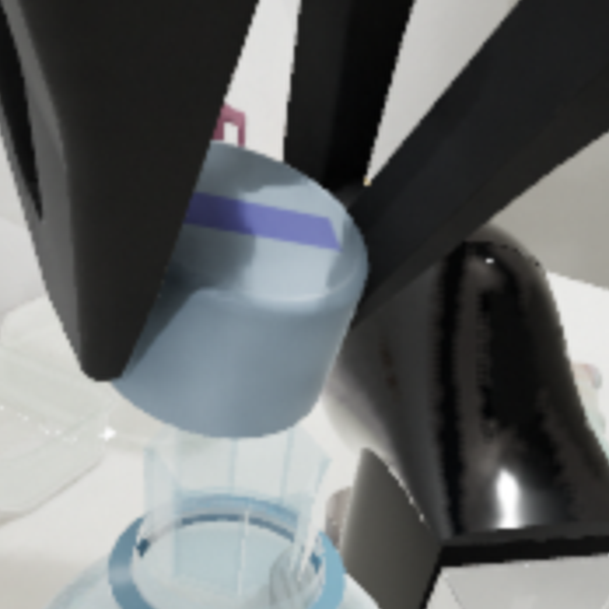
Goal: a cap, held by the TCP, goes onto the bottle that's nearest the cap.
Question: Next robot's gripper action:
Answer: Swing the cap's rear end 8.7° to the left and 14.9° further from the camera, pivoting on its lower end. Shift the cap 4 mm to the right and 9 mm nearer to the camera. Then slide it straight on.

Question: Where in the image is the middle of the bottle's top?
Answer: (240, 453)

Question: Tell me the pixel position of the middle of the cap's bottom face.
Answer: (211, 348)

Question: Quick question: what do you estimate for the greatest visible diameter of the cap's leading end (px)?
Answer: 244 px

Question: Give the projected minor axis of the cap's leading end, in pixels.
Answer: 158 px

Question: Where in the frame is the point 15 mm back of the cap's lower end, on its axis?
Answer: (239, 235)

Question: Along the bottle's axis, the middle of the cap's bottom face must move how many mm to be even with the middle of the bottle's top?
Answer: 9 mm

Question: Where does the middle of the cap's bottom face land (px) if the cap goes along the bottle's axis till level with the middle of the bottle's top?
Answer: (208, 413)

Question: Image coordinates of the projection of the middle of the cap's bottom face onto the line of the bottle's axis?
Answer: (246, 386)
